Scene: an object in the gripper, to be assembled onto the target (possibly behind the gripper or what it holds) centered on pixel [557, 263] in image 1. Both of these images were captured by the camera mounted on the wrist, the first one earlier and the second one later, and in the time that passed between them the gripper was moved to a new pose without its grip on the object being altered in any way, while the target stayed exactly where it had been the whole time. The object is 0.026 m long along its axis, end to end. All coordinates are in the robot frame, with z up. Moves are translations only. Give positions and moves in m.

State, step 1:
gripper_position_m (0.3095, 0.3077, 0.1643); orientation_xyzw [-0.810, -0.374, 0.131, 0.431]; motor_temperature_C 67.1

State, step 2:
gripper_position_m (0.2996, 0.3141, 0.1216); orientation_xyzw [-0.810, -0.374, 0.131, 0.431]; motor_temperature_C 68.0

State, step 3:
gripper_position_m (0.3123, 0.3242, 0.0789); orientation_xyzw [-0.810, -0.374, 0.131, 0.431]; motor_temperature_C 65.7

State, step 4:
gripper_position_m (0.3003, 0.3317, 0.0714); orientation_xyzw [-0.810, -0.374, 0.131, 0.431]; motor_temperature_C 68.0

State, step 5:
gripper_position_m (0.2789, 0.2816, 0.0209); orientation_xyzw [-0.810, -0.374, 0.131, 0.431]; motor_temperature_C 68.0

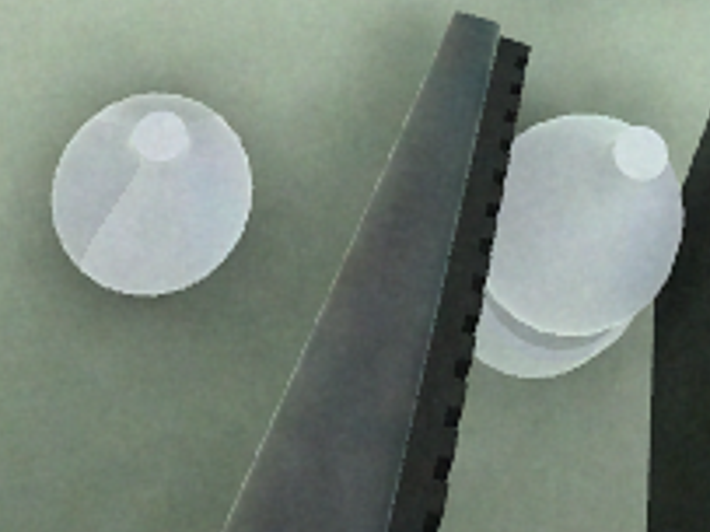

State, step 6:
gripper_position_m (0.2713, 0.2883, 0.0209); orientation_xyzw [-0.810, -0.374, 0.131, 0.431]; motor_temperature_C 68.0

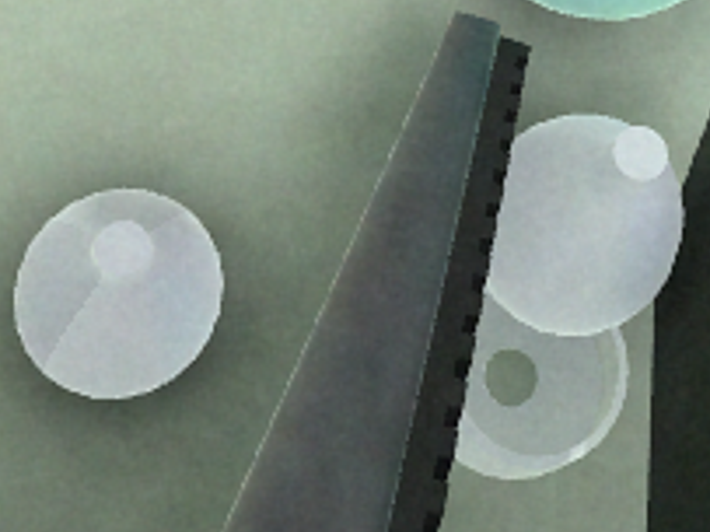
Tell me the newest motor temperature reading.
68.0 C
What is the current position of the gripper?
(0.2713, 0.2883, 0.0209)
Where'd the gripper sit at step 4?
(0.3003, 0.3317, 0.0714)
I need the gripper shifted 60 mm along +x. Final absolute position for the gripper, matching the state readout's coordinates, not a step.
(0.3313, 0.2883, 0.0209)
